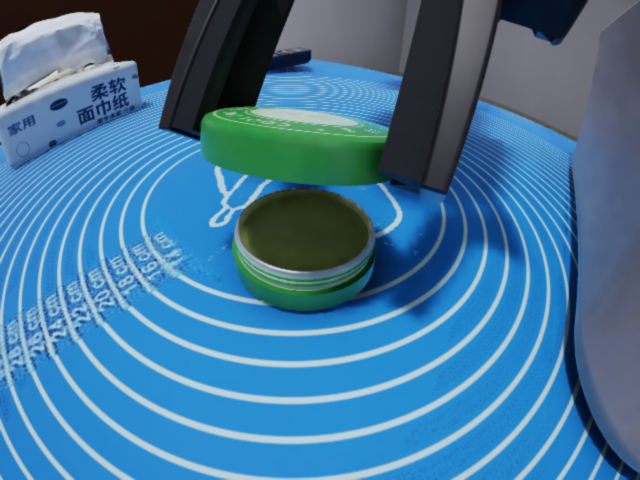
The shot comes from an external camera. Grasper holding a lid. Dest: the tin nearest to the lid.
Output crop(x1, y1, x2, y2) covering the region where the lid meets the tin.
crop(170, 70, 450, 350)
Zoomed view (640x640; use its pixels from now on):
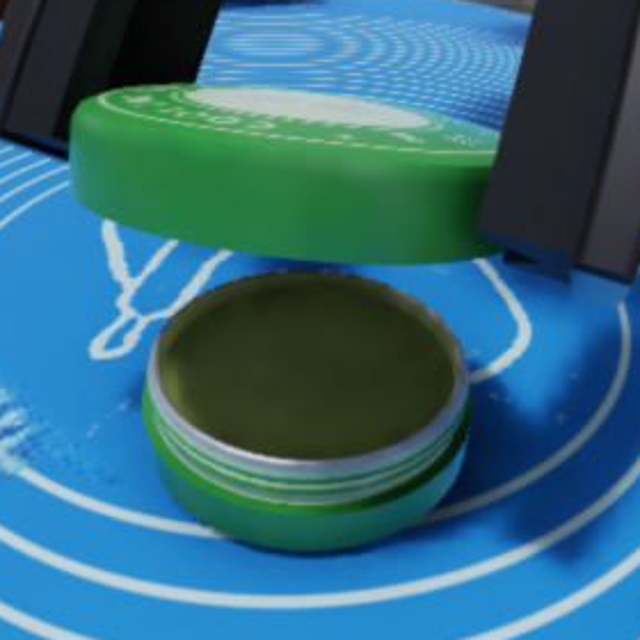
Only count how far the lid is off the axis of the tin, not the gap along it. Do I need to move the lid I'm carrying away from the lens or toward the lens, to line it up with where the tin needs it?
I need to move it away from the lens.
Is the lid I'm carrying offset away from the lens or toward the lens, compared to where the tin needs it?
It's offset toward the lens.
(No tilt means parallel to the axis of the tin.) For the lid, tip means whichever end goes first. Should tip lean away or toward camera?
away
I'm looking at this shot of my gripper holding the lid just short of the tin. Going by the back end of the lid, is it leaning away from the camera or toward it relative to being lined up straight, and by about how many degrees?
Away from the camera, 11°
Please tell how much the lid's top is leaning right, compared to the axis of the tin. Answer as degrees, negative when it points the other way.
5
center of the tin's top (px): (308, 349)
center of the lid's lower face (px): (297, 189)
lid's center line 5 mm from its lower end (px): (303, 142)
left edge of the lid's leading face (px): (80, 172)
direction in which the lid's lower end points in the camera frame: [-0.13, 0.87, 0.48]
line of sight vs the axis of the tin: 53°
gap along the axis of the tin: 24 mm
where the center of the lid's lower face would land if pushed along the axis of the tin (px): (294, 370)
